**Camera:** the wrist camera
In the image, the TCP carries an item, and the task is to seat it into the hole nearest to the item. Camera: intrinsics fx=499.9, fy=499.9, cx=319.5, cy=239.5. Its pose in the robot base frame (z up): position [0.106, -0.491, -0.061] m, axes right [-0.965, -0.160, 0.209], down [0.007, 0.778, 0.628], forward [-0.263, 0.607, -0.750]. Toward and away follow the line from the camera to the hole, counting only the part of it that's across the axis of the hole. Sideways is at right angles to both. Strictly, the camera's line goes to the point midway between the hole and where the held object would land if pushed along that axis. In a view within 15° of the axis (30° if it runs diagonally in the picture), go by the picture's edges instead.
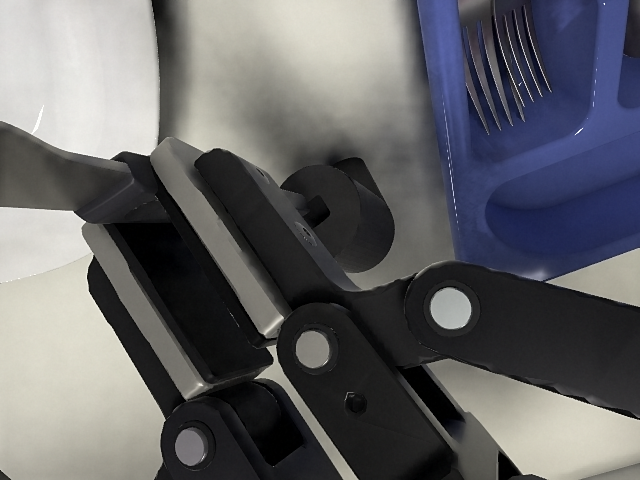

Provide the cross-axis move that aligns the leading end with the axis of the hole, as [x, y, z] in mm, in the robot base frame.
[-1.3, -0.6, 0.9]
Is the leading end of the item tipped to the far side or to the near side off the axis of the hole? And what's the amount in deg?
15° to the far side
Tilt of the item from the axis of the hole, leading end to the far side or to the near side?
far side
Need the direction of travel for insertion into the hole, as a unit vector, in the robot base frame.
[-0.63, 0.59, -0.50]
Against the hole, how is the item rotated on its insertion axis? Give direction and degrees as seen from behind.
Clockwise 6°
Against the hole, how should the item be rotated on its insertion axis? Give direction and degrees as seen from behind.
Anticlockwise 6°
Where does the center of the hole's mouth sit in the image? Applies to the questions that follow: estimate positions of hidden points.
[313, 213]
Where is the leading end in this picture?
[297, 208]
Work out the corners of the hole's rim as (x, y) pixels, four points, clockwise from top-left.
[295, 212], [319, 193], [332, 214], [307, 233]
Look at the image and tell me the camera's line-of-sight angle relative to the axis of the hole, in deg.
27
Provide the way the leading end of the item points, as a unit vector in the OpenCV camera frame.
[0.22, -0.03, 0.98]
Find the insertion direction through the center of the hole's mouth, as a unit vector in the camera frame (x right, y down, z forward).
[0.41, 0.14, 0.90]
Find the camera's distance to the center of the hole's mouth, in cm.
19.7 cm
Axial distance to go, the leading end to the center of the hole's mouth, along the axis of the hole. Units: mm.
10 mm
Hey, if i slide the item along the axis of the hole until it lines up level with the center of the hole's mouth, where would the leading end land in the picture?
[309, 213]
